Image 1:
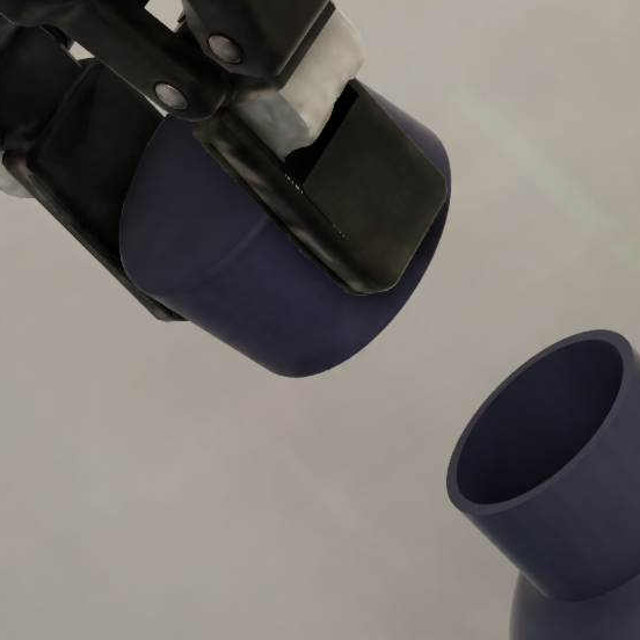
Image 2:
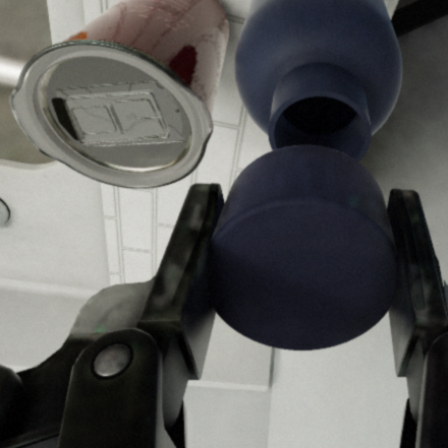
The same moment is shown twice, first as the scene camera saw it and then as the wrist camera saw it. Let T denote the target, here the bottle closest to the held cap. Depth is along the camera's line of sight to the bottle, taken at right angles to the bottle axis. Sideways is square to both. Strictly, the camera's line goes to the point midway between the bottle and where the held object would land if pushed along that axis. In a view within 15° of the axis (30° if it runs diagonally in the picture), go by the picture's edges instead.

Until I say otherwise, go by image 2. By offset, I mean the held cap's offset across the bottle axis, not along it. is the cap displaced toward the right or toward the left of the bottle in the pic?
toward the left

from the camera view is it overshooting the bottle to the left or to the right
to the left

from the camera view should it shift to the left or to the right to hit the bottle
to the right

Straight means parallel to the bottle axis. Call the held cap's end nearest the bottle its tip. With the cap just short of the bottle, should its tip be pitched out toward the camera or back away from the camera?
Out toward the camera

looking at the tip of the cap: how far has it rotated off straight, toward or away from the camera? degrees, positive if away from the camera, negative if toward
+13°

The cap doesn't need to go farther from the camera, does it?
Yes, it does.

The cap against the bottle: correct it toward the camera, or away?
away

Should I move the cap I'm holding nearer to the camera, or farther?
I should move it farther.
